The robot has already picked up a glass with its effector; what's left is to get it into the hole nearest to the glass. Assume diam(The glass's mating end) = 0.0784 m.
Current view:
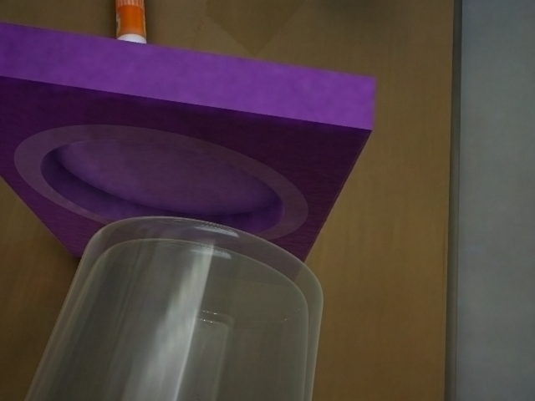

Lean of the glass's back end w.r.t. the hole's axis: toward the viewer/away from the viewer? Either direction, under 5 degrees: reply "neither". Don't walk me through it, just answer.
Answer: toward

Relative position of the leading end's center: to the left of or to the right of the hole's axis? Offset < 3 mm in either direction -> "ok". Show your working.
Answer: Leading end at (208, 268), hole at (165, 197)
Gap along the axis ≈ 22.5 mm
Pushed straight in, it lands at (218, 205)
Its miss has a component of 54.0 px to the right
Scale that way ≈ 2.91 px/mm
Offset = 54.0 / 2.91 = 18.6 mm
So: right

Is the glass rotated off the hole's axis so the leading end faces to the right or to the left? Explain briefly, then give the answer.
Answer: Leading end at (208, 268)
30 mm back along its center line: (185, 357)
If it were straight, that would be at (192, 361)
The difference has a component of 8.0 px to the left
At about 3.25 px/mm, that's 8.0 / 3.25 = 2.5 mm
Its back end leans asin(2.5 / 30) = 5° that way, so its leading end points to the right
So: right
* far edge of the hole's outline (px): (163, 233)
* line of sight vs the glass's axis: 68 degrees
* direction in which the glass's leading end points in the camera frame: [0.18, -0.85, 0.50]
